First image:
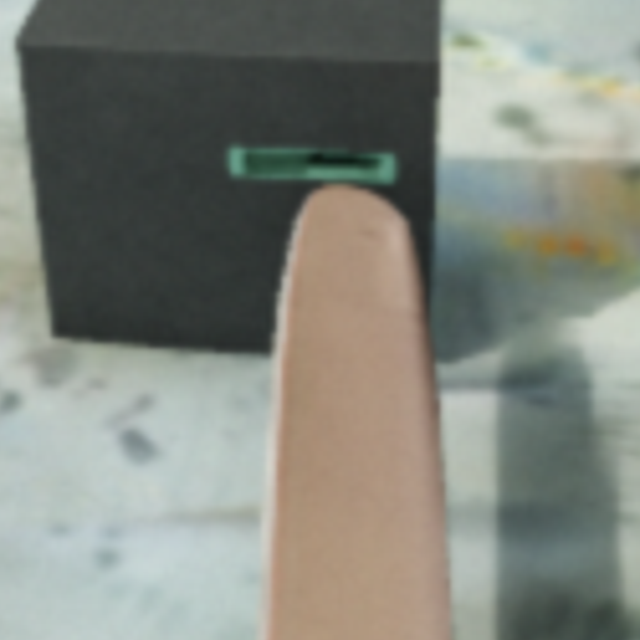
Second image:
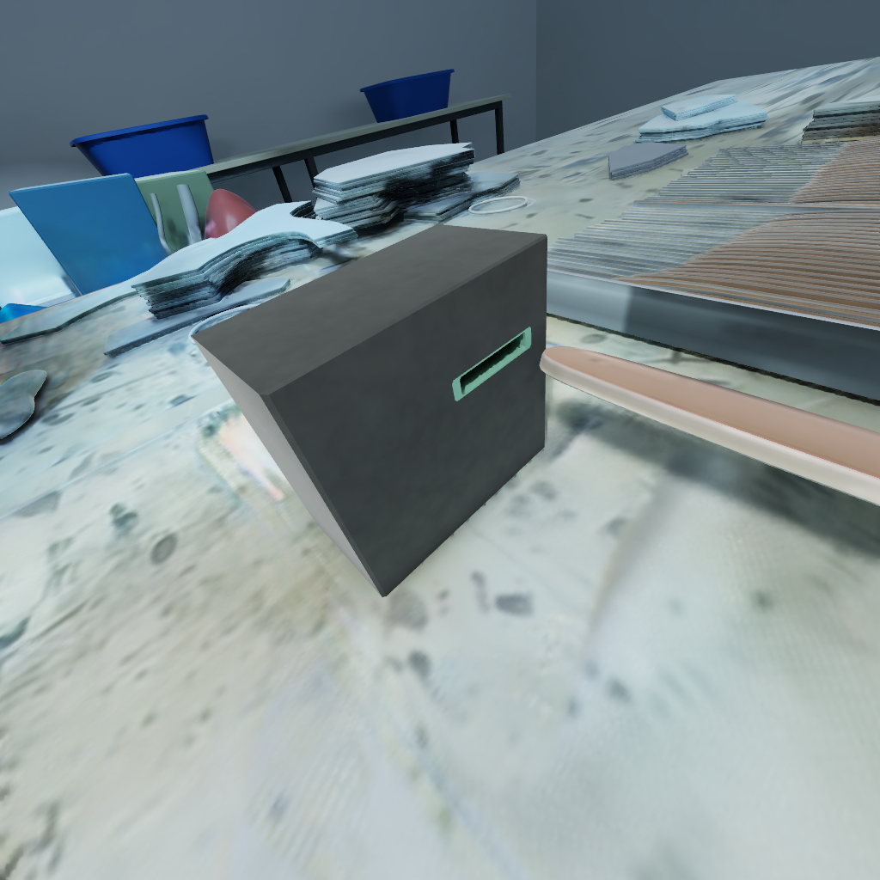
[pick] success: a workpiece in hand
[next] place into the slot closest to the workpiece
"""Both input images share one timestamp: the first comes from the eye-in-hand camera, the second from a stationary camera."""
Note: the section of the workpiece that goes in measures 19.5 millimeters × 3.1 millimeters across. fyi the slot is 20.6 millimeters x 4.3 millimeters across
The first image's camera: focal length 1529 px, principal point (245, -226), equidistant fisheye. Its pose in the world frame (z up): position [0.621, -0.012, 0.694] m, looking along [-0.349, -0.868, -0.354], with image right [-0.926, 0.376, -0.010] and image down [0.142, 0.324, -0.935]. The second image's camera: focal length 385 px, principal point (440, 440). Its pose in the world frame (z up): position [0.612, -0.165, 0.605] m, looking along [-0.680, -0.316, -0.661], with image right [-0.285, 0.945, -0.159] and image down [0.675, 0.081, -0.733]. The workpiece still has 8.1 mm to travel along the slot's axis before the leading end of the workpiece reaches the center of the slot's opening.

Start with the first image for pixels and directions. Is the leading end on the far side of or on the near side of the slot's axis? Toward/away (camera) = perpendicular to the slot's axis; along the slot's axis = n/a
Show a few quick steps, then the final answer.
The first image: leading end at (354, 196), slot at (311, 165)
The second image: leading end at (547, 355), slot at (494, 362)
Let g be the gap along the axis, d the offset away from the first image's camera, and s the offset to the right in the first image
s ≈ 6.8 mm
In the first image it looks 3.5 mm out along the axis: 0.58 g + 0.81 d - 0.02 s = 3.5
In the second image it looks -4.9 mm across the axis (down is positive): 0.83 d - 0.56 s = -4.9
Solving: g = 8.1 mm, d = -1.3 mm
Answer: Near side

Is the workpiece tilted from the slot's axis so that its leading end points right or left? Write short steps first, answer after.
Leading end at (354, 196)
50 mm back along its center line: (358, 466)
If it were straight, that would be at (321, 445)
The difference has a component of 40.1 px right
At about 8.54 px/mm, that's 40.1 / 8.54 = 4.7 mm
Its back end leans asin(4.7 / 50) = 5° that way, so its leading end points left
Answer: Left

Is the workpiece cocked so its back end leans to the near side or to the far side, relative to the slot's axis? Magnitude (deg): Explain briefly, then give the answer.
If it were straight, the workpiece would be seen about 37° from end-on
It's seen about 41° from end-on
Its back end leans 41 - 37 = 4° to the far side, so its leading end points to the near side
Answer: Far side, 4°

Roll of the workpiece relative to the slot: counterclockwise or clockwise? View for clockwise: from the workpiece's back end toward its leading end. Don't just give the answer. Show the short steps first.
Across its leading end, its midline runs from (320, 187) to (388, 206)
Matched to the slot, that would run from (317, 197) to (391, 196)
So it's rolled about 21° clockwise
Answer: Clockwise
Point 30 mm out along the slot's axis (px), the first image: (289, 294)
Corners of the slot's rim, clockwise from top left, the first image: (242, 150), (381, 156), (381, 179), (243, 173)
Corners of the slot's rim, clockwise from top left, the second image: (459, 378), (525, 331), (525, 348), (462, 395)
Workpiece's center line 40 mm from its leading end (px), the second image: (788, 434)
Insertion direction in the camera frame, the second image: [-0.68, -0.41, 0.61]
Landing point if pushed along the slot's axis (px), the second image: (515, 345)
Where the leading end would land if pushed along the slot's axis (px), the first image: (358, 164)

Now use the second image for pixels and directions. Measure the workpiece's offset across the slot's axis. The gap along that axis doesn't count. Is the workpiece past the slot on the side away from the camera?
Yes
